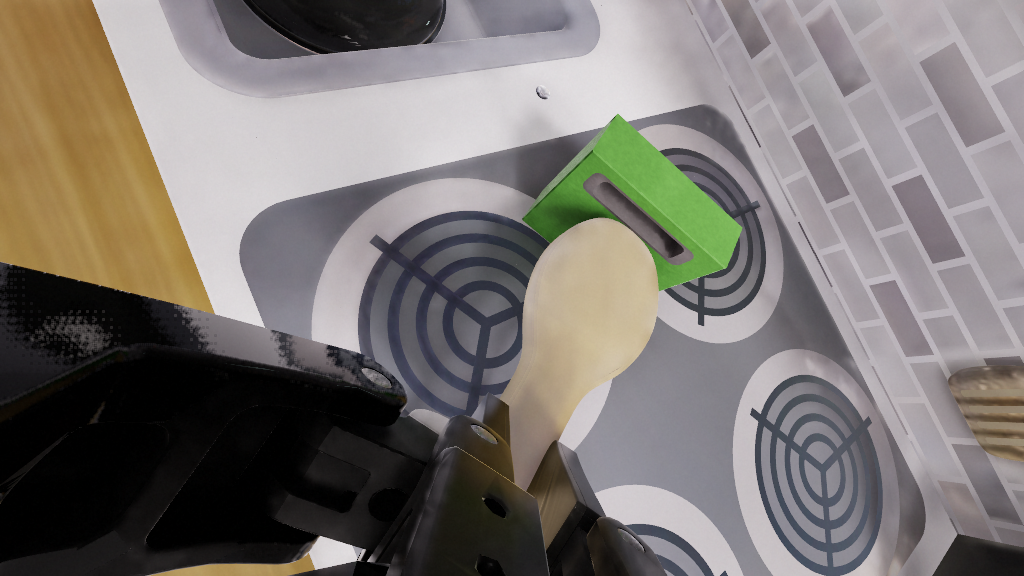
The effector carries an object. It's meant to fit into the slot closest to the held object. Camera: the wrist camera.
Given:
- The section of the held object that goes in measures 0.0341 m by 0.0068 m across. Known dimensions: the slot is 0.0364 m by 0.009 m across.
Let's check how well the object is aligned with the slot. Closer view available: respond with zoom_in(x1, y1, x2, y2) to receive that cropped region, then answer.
zoom_in(390, 110, 790, 510)
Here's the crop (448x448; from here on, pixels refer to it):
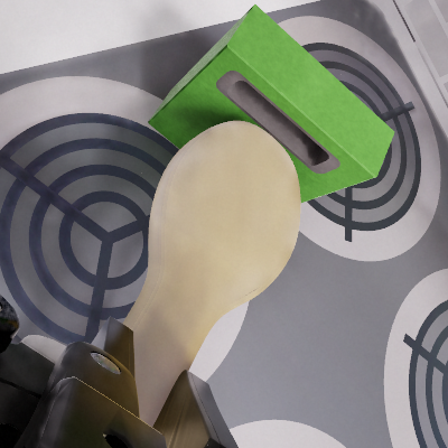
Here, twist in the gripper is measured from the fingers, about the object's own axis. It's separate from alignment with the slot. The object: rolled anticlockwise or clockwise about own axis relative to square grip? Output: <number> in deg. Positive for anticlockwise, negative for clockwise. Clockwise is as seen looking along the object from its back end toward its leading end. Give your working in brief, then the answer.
Across its leading end, its midline runs from (249,121) to (287,154)
Square in the fingers, that would run from (246,123) to (290,152)
So it's rolled about 12° clockwise
=> -12
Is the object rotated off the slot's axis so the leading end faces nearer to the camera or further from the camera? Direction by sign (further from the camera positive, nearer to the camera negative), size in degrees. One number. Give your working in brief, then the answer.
Leading end at (268,137)
50 mm back along its center line: (194,271)
If it were straight, that would be at (194,270)
The difference has a component of 1.7 px further from the camera
At about 1.36 px/mm, that's 1.7 / 1.36 = 1.2 mm
Its back end leans asin(1.2 / 50) = 1° that way, so its leading end points nearer to the camera
=> -1
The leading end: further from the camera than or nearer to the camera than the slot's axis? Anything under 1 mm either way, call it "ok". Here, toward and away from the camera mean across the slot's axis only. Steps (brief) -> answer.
Leading end at (268,137), slot at (277,124)
Gap along the axis ≈ 0.6 mm
Pushed straight in, it lands at (269,136)
Its miss has a component of 14.4 px further from the camera
Scale that way ≈ 2.19 px/mm
Offset = 14.4 / 2.19 = 6.6 mm
=> Further
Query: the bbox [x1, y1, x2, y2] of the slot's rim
[223, 77, 332, 167]
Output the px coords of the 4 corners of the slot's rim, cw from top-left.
(223,91), (241,77), (332,158), (311,167)
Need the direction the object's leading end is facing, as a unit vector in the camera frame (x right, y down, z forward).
[0.51, -0.77, 0.40]
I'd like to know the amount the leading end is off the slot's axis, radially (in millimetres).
6.6 mm
